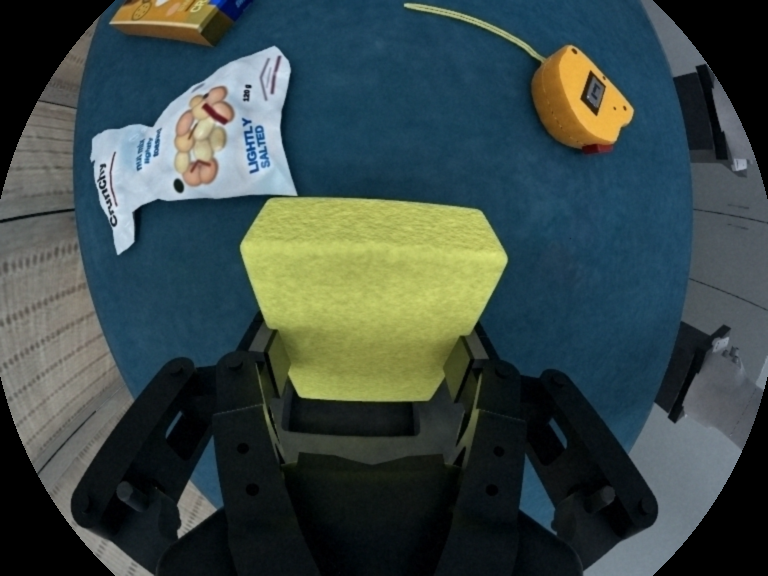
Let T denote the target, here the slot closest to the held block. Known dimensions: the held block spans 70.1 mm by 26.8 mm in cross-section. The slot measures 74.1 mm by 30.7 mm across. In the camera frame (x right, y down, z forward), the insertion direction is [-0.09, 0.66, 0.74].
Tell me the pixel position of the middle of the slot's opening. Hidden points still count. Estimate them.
(350, 408)

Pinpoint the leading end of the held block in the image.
(365, 379)

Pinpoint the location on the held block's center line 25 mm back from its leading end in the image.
(366, 357)

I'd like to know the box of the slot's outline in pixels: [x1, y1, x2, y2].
[280, 378, 420, 435]

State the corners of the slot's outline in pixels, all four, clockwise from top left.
(287, 378), (416, 383), (420, 435), (280, 430)

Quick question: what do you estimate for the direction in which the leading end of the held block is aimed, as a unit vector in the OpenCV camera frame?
[-0.09, 0.69, 0.71]

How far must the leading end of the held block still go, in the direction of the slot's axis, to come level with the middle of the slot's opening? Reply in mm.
7 mm

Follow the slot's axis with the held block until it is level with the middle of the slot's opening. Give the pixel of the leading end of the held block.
(364, 384)

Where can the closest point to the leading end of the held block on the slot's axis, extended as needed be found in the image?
(350, 405)

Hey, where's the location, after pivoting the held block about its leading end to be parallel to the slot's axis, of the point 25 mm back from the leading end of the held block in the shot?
(366, 359)

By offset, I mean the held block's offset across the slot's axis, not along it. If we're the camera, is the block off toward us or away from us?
away from us

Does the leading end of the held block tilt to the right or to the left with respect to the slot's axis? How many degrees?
0°

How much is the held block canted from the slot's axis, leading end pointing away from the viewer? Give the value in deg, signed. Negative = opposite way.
-2
